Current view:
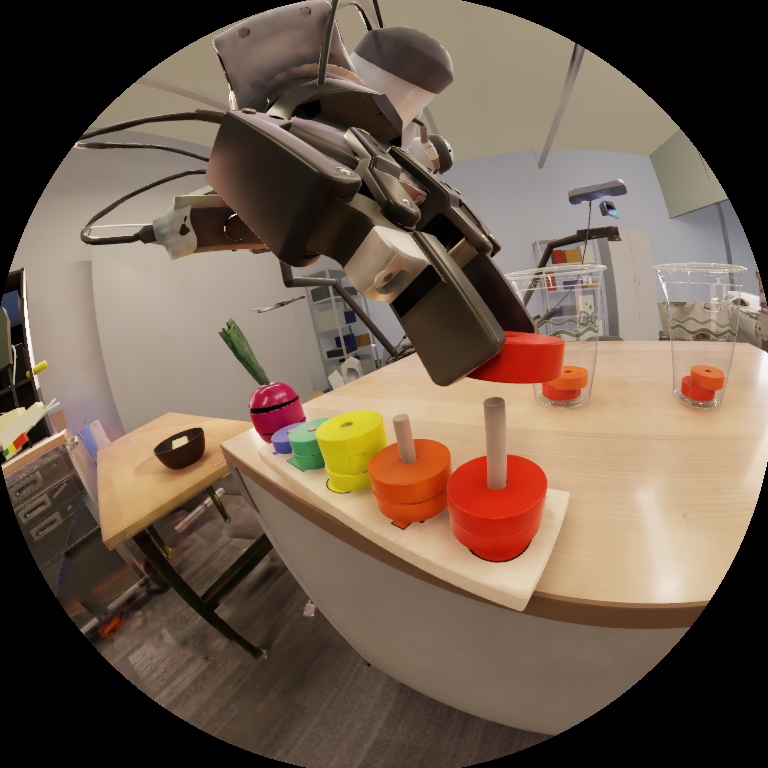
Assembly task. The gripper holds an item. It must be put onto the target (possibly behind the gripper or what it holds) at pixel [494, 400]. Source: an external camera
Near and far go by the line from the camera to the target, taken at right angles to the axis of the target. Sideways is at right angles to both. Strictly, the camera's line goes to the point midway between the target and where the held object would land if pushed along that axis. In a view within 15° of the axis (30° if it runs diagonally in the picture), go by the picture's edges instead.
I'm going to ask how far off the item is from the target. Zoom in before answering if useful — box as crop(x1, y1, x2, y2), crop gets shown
crop(440, 280, 610, 450)
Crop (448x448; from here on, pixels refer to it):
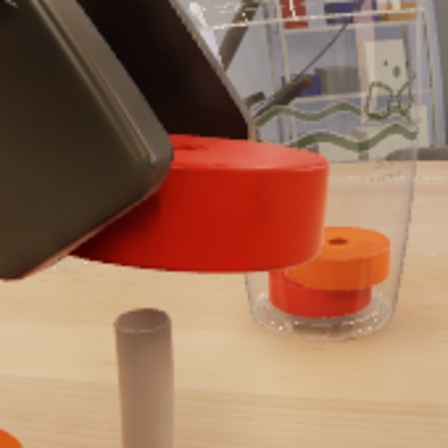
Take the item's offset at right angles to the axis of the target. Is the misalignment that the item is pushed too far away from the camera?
Yes
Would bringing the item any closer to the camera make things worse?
No
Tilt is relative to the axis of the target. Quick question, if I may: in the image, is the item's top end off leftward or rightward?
It is off 9° rightward.
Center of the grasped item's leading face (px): [169, 232]
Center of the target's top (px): [142, 317]
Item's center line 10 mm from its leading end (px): [172, 147]
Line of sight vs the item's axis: 78°
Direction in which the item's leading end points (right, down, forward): [0.04, 0.96, 0.27]
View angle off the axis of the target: 68°
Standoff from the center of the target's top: 8.4 mm
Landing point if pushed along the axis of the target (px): [174, 300]
